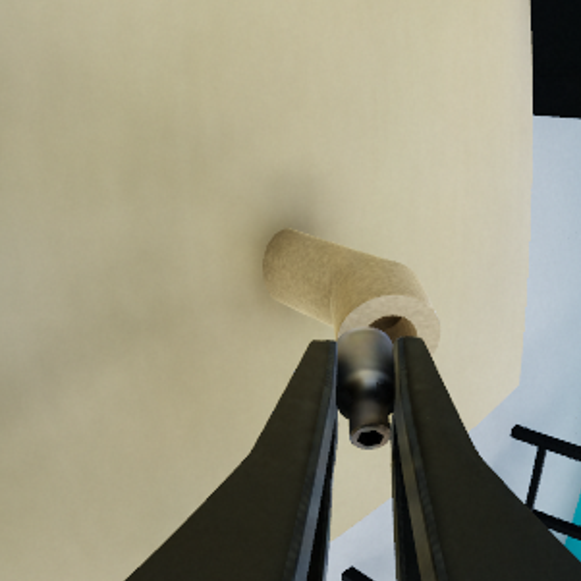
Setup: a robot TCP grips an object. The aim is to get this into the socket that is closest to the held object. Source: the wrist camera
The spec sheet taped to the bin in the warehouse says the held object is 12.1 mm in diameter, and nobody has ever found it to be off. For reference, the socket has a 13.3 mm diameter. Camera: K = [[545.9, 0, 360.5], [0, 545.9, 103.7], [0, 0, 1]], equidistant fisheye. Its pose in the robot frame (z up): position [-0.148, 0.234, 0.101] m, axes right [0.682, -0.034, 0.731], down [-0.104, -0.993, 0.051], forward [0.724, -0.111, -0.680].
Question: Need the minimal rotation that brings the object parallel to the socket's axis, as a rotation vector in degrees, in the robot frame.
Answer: [-5, 4, -4]

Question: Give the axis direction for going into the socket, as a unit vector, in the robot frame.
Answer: [0.64, 0.06, -0.76]
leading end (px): [362, 347]
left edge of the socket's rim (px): [360, 346]
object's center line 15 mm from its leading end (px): [367, 402]

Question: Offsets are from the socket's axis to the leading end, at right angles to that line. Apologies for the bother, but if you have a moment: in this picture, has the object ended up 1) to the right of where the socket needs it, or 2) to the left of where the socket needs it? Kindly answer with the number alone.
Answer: 2

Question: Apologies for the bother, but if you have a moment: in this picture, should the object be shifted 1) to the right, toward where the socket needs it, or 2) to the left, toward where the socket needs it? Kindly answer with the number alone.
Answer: 1

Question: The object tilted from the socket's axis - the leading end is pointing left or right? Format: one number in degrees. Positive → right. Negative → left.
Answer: +5

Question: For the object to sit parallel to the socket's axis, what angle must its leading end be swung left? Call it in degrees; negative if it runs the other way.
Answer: +5
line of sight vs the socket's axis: 36 deg
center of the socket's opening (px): [389, 339]
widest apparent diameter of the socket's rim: 57 px
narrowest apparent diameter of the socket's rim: 46 px
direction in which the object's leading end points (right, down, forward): [-0.05, -0.28, 0.96]

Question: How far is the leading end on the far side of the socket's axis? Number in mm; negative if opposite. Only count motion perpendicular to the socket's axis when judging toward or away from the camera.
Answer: -9.9

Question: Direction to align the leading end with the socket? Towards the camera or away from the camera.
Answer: away

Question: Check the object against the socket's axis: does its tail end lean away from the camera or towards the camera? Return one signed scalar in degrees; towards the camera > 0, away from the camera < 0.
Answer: -6

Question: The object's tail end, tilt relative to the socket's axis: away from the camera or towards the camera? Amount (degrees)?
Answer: 6 deg away
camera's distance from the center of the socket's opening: 12.8 cm
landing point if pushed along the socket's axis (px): [354, 311]
